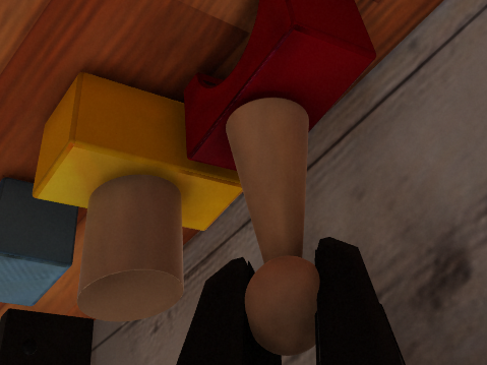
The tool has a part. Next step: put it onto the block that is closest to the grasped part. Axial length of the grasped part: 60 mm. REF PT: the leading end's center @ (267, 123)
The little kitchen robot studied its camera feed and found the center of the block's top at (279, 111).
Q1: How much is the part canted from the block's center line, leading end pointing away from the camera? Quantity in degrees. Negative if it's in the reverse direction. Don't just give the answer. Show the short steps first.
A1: If it were straight, the part would be seen about 51° from end-on
It's seen about 53° from end-on
Its back end leans 53 - 51 = 2° away from the camera, so its leading end points towards the camera
So: -2
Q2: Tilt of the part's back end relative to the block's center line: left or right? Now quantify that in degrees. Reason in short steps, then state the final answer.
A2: Leading end at (267, 123)
50 mm back along its center line: (288, 302)
If it were straight, that would be at (299, 297)
The difference has a component of 12.6 px left
At about 4.44 px/mm, that's 12.6 / 4.44 = 2.8 mm
Its back end leans asin(2.8 / 50) = 3° that way, so its leading end points right
So: 3 degrees left
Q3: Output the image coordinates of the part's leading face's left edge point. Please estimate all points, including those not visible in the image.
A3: (226, 130)
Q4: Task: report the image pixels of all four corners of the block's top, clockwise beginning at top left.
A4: (293, 24), (379, 58), (267, 180), (185, 161)
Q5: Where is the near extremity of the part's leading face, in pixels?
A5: (261, 97)
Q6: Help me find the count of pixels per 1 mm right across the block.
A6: 3.4
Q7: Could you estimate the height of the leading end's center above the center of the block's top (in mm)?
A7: 2.3
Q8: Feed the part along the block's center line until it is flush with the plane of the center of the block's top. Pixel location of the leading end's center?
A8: (266, 117)
